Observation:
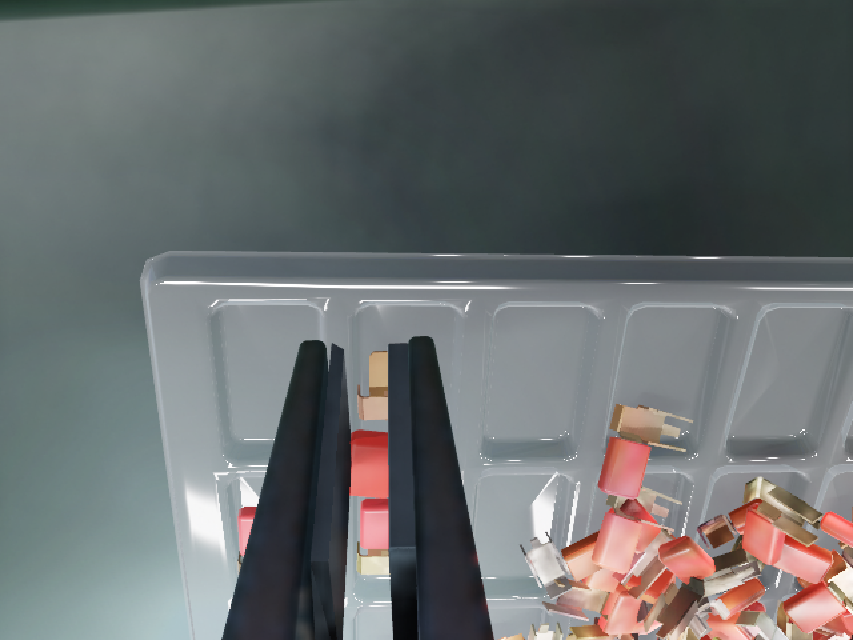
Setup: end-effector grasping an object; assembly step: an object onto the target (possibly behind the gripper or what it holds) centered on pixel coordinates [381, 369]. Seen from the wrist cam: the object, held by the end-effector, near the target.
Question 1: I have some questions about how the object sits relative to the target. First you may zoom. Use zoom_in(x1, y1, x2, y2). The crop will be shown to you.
zoom_in(310, 300, 500, 490)
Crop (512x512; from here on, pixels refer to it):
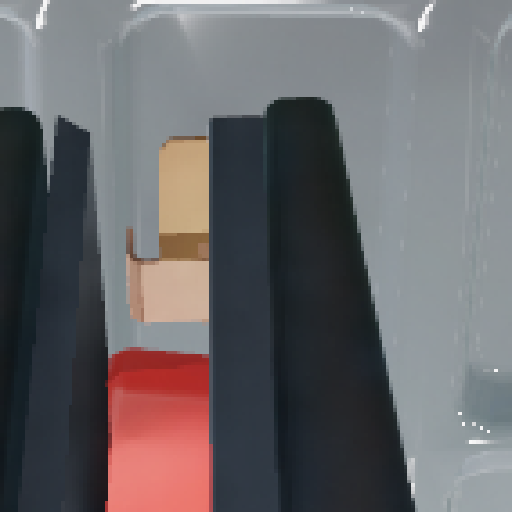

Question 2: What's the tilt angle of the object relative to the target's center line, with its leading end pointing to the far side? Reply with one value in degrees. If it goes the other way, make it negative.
-1

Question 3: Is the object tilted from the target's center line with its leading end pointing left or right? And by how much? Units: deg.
right, 1°

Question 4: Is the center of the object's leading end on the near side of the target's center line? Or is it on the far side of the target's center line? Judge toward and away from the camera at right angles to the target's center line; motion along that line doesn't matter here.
far side

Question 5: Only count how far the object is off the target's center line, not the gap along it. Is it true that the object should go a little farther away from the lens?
No

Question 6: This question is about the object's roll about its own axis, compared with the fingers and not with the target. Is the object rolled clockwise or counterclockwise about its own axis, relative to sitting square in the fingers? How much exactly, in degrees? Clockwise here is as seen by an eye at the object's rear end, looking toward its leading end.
clockwise, 10°
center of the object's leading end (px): [163, 413]
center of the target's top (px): [190, 187]
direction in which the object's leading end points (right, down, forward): [-0.04, -0.53, 0.85]

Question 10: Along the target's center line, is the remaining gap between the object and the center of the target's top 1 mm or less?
no
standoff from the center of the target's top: 22.5 mm
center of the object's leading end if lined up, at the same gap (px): [198, 393]
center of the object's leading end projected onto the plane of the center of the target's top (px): [160, 206]
